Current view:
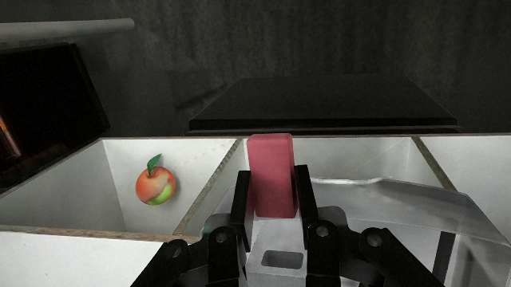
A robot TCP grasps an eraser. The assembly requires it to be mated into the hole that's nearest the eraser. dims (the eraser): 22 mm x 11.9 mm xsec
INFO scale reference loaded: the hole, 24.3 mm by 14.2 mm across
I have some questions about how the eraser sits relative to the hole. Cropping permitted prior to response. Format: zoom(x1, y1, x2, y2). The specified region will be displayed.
zoom(190, 77, 400, 287)
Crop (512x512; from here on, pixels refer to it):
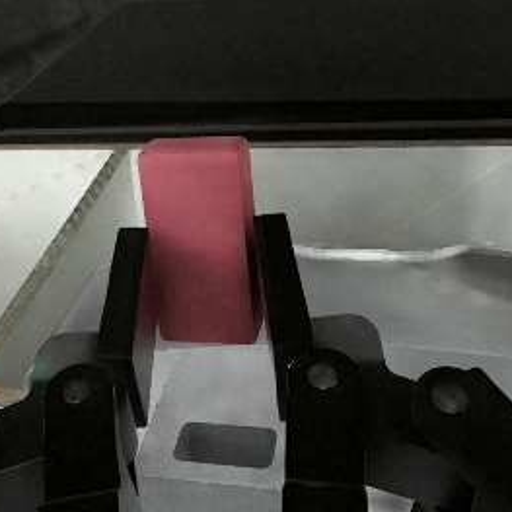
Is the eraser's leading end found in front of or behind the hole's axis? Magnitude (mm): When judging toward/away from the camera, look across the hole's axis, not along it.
6.6 mm in front
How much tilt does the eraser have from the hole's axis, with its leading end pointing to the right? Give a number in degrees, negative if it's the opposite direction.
0
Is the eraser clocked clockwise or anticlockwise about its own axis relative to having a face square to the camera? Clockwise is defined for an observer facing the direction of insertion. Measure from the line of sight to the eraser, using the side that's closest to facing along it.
Clockwise
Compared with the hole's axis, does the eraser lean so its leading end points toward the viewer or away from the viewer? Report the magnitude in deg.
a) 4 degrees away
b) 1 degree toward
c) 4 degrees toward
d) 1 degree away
c
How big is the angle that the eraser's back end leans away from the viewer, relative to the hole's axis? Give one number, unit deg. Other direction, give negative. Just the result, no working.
4
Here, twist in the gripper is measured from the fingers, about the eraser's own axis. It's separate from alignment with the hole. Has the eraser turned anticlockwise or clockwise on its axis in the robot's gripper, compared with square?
Clockwise
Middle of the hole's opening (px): (225, 444)
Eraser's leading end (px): (212, 332)
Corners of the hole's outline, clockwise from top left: (184, 421), (278, 428), (271, 469), (170, 460)
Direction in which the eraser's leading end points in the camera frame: [0.12, 0.95, 0.29]
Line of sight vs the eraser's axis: 61 degrees
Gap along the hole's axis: 36.5 mm
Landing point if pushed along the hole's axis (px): (226, 463)
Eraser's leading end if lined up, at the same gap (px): (212, 316)
